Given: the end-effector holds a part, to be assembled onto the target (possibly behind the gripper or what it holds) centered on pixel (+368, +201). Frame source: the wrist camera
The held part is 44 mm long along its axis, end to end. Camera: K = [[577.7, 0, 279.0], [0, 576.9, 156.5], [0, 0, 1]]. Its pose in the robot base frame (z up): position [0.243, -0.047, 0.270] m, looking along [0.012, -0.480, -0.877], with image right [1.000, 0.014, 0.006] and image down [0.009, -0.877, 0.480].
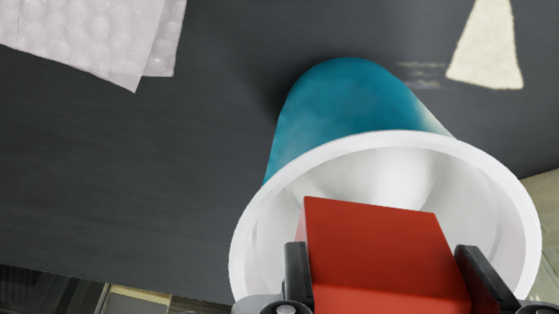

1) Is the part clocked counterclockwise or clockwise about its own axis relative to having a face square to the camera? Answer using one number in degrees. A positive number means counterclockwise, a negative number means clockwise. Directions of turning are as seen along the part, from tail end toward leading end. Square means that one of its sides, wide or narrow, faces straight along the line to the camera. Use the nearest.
-22

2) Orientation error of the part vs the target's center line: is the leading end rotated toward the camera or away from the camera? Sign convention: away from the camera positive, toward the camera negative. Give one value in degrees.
1

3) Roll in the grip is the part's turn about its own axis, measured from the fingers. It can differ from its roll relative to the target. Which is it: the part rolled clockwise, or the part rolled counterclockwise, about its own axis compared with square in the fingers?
Clockwise

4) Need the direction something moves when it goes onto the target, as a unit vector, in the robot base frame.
[0.00, 0.00, -1.00]

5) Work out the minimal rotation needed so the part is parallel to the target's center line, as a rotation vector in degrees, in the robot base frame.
[1, 0, 0]

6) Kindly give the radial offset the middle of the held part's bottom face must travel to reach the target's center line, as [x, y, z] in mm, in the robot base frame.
[8.6, 2.0, 0.0]
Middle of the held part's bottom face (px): (355, 256)
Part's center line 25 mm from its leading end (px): (365, 307)
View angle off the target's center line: 34 degrees
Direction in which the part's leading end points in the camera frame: [-0.01, -0.46, 0.89]
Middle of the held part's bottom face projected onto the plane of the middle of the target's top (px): (345, 205)
